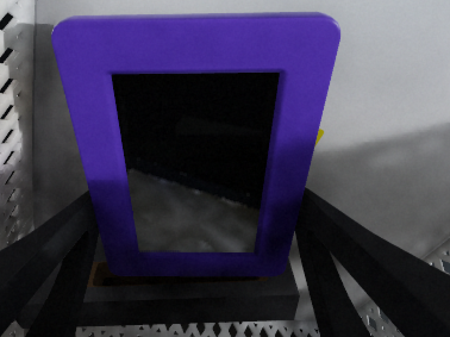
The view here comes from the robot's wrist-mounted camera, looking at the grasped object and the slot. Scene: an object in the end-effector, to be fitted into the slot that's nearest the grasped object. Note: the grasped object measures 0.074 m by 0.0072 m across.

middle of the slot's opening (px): (175, 270)
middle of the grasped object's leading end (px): (196, 270)
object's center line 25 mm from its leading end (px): (196, 231)
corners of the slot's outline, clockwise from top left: (97, 262), (256, 256), (261, 280), (91, 286)
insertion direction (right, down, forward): [0.08, 0.83, 0.55]
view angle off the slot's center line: 31.2 degrees
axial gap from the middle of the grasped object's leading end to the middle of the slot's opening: 12.4 mm
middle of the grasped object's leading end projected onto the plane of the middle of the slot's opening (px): (198, 285)
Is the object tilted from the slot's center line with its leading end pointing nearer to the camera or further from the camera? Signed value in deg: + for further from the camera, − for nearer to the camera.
-2.1
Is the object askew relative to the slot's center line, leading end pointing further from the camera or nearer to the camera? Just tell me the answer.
nearer
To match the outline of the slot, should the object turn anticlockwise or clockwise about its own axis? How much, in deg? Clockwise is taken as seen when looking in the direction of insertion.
0.6 degrees anticlockwise
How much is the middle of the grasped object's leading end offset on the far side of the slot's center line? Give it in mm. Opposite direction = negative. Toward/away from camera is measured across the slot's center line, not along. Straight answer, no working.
-8.7
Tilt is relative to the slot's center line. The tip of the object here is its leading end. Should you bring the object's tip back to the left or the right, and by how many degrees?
The right, 3.5°
